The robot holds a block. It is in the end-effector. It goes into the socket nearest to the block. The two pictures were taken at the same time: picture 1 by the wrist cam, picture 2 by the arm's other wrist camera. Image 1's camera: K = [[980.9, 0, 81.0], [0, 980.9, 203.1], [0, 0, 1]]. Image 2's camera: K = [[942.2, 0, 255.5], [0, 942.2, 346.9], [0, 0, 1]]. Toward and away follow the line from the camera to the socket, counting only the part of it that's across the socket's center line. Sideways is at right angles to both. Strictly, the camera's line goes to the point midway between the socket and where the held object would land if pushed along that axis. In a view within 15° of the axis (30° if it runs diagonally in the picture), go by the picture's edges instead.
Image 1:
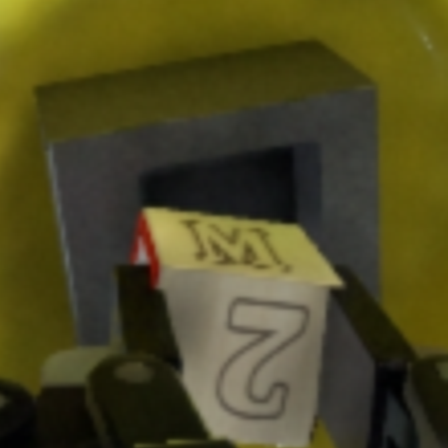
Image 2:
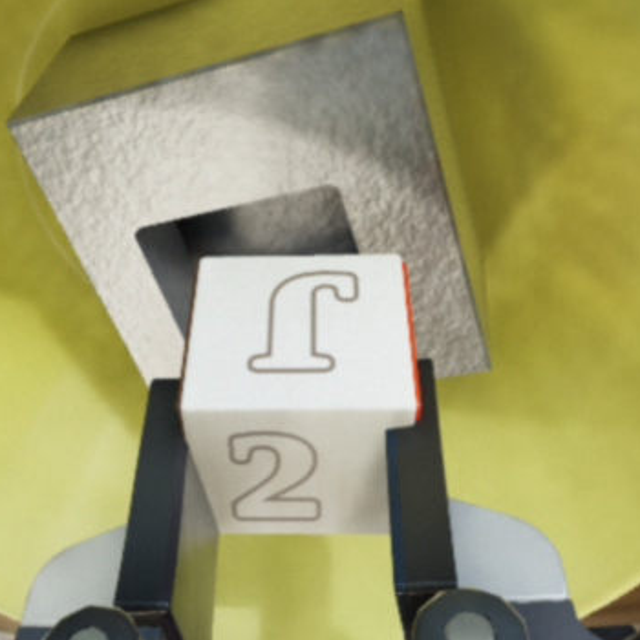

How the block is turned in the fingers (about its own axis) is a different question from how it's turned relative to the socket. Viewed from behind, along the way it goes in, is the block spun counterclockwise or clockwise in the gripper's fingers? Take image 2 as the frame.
clockwise
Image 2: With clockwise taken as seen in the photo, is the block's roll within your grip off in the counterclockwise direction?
No
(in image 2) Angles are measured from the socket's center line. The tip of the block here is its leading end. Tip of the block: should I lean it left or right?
Right.
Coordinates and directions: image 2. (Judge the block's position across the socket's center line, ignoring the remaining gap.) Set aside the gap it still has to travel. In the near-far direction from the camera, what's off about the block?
It's too near the camera.
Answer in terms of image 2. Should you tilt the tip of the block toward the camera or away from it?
away
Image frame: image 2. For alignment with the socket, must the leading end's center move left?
yes
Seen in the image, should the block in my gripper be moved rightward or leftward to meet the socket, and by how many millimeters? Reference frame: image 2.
Leftward, 7.3 mm
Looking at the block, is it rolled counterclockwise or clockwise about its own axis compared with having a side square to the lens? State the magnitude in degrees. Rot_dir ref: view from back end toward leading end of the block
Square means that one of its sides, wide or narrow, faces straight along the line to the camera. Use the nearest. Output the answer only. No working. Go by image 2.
2° counterclockwise
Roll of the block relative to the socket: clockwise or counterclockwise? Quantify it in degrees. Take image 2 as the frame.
16° clockwise
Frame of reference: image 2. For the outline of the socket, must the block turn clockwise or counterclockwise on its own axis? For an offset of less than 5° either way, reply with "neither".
counterclockwise
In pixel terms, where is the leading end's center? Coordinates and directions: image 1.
[207, 288]
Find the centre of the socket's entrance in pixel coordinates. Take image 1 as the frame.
[235, 235]
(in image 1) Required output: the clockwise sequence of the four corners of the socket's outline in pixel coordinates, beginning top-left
[136, 171], [320, 139], [326, 294], [155, 325]
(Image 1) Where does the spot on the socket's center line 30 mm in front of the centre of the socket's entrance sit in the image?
[278, 307]
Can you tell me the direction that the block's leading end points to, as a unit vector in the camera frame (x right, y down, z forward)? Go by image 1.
[-0.04, -0.28, 0.96]
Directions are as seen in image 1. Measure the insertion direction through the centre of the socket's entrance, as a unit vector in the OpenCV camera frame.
[-0.11, -0.40, 0.91]
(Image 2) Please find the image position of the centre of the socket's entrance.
[263, 290]
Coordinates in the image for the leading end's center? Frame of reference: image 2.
[301, 324]
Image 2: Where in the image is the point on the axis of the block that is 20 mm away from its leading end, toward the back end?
[299, 421]
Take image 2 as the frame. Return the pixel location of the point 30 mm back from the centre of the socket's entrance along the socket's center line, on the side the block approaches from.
[237, 406]
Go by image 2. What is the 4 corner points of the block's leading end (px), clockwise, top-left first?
[193, 255], [405, 251], [396, 385], [212, 385]
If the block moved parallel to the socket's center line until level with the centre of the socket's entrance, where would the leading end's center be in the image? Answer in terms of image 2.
[310, 269]
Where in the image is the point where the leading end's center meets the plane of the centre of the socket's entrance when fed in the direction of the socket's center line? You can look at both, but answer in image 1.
[190, 253]
